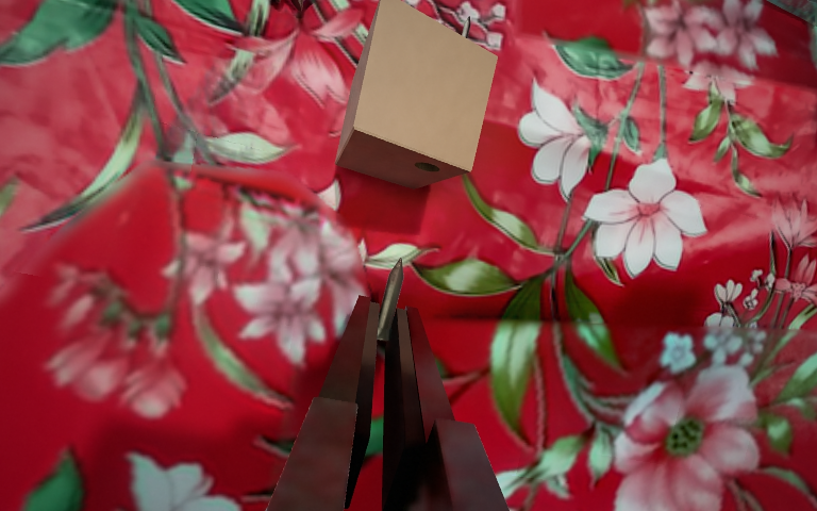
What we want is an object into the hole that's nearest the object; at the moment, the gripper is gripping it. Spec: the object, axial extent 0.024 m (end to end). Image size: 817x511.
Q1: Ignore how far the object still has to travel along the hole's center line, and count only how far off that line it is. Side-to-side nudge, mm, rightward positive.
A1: 2 mm
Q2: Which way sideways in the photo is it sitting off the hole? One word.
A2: left
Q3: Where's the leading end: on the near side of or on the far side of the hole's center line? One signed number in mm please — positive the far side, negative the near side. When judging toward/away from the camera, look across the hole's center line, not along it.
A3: 0
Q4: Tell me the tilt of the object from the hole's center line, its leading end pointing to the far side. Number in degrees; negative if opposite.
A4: -1
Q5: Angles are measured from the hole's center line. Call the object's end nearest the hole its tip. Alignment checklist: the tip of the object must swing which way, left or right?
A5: left
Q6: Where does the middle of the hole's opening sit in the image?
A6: x=427, y=167
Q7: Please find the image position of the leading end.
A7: x=401, y=257
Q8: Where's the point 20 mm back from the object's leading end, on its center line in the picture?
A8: x=384, y=322
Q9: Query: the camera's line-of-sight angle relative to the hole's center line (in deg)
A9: 74 degrees
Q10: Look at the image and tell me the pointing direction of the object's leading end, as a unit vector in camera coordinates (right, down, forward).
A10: [0.25, -0.97, -0.05]
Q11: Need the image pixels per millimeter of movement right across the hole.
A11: 3.4
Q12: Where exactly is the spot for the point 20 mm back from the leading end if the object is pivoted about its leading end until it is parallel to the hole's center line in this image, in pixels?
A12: x=386, y=322
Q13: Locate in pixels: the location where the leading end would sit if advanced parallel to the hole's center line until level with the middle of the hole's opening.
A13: x=421, y=166
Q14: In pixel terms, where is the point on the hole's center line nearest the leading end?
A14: x=406, y=259
